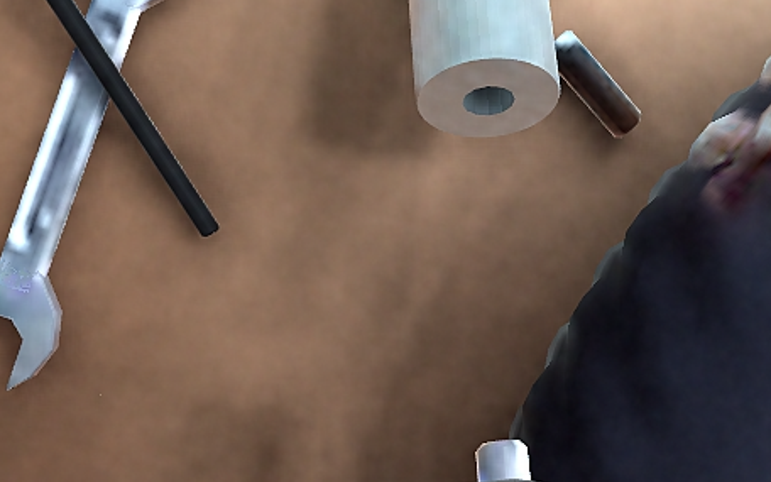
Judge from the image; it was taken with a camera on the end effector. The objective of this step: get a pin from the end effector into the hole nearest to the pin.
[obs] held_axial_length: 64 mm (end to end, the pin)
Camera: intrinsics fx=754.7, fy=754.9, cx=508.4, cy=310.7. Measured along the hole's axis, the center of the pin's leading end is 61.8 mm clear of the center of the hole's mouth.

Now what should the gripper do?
Move the pin 3 mm right and 9 mm farther from the camera. Then push it straight in.
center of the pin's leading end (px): (500, 442)
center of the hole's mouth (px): (488, 101)
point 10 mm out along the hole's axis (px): (493, 151)
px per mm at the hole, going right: 5.6
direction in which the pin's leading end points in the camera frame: [-0.10, -0.96, 0.28]
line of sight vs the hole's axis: 58°
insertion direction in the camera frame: [-0.09, -0.96, 0.28]
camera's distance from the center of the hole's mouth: 14.1 cm
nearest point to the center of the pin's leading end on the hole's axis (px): (522, 446)
